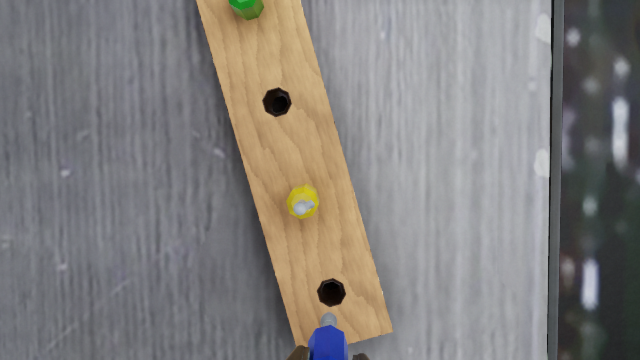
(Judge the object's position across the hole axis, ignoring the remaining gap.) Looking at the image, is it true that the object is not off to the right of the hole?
Yes
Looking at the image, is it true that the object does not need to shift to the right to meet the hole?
No
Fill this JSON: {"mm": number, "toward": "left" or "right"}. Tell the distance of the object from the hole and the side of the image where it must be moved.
{"mm": 1, "toward": "right"}
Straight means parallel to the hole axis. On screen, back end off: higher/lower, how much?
Lower, 8°
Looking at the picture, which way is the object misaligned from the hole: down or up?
Up
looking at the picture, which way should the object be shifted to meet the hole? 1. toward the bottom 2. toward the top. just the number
1
